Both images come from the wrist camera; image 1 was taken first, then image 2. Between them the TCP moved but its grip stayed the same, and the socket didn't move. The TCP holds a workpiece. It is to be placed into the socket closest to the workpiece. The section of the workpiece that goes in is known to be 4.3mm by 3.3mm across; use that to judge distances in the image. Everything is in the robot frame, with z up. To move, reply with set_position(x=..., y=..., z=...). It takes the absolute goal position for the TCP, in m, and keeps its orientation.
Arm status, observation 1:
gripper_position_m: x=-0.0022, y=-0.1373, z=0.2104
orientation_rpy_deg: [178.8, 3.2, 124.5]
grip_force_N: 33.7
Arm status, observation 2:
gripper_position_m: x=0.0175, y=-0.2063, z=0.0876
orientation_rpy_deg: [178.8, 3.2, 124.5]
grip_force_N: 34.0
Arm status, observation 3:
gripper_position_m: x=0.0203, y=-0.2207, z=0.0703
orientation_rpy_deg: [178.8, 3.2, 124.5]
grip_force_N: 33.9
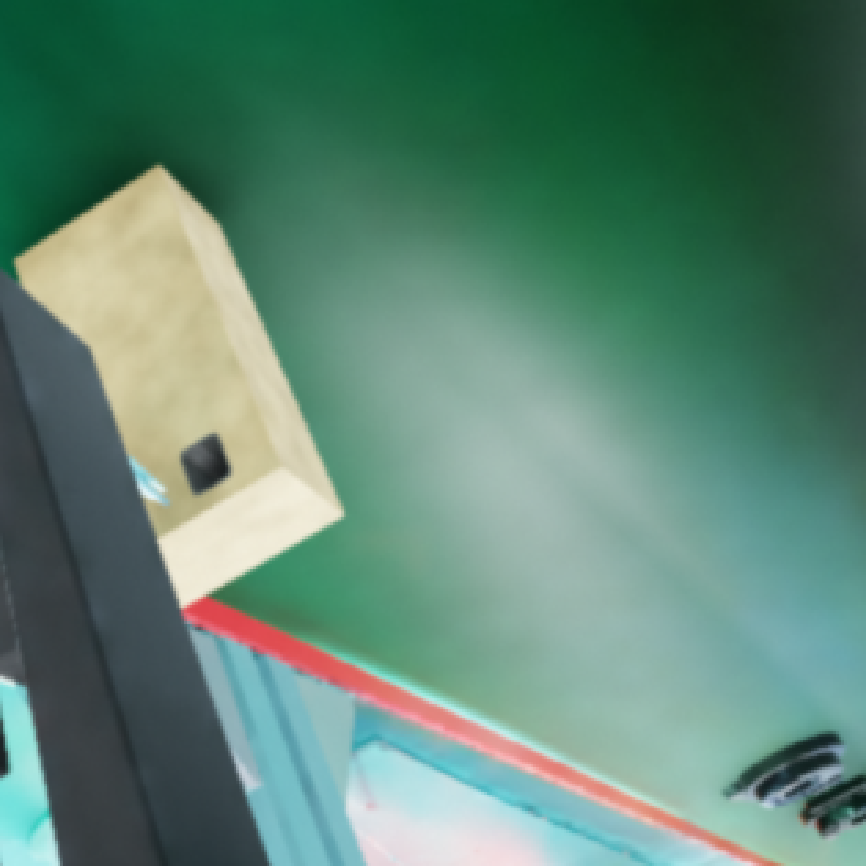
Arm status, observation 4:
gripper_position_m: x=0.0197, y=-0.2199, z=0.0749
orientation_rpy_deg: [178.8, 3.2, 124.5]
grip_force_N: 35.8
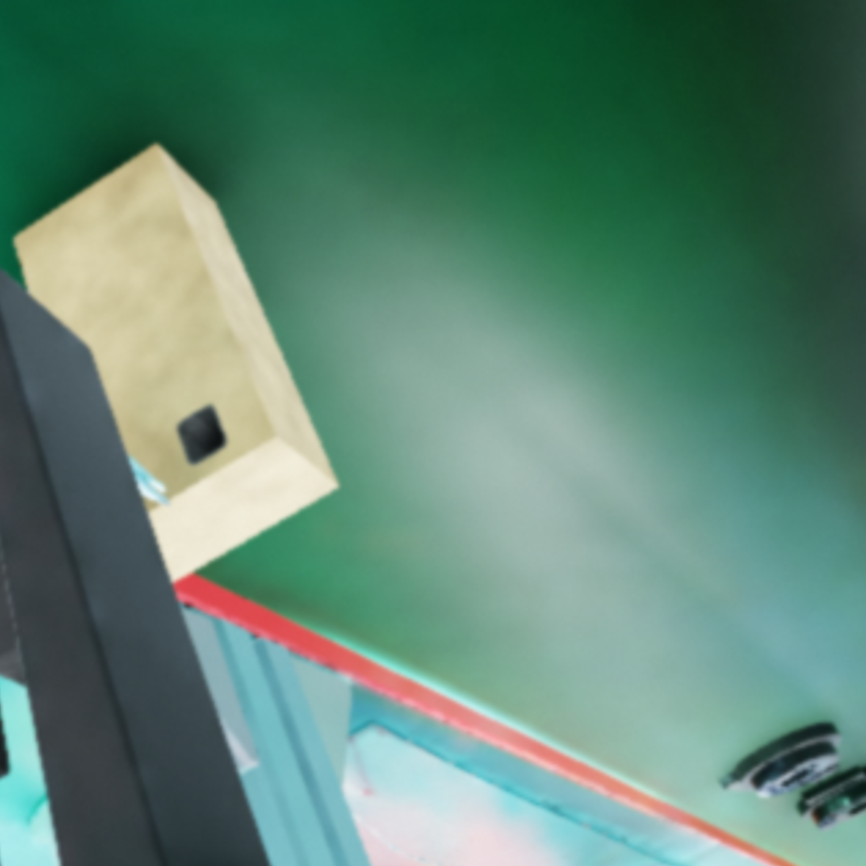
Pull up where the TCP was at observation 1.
x=-0.0022, y=-0.1373, z=0.2104
